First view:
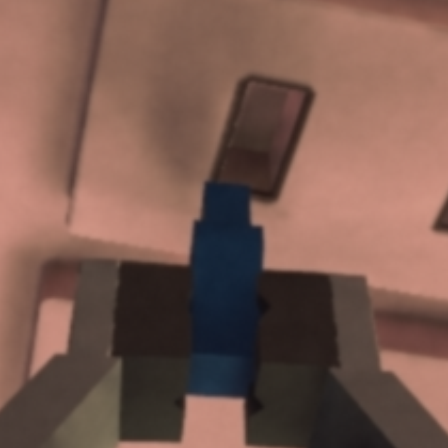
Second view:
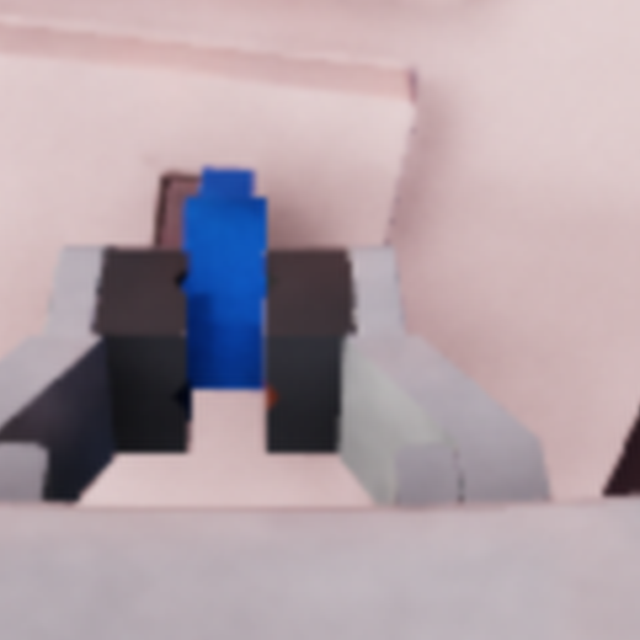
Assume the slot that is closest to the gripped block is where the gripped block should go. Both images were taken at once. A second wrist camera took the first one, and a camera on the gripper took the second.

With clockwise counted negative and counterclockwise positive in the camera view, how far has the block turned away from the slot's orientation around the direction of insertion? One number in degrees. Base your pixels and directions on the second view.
+7.5°

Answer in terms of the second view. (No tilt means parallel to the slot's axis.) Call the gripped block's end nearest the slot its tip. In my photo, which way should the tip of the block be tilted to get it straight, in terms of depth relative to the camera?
Toward the camera

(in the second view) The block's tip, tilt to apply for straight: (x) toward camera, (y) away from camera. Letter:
x

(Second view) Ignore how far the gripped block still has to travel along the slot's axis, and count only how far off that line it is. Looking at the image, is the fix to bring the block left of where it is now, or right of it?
The fix is to bring it left.

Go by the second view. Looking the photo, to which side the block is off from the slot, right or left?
Right

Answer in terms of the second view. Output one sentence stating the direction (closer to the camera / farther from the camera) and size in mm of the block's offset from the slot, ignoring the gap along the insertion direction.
The block is 9 mm closer to the camera.

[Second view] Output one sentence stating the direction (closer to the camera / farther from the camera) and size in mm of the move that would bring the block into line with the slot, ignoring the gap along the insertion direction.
Move it 9 mm farther from the camera.
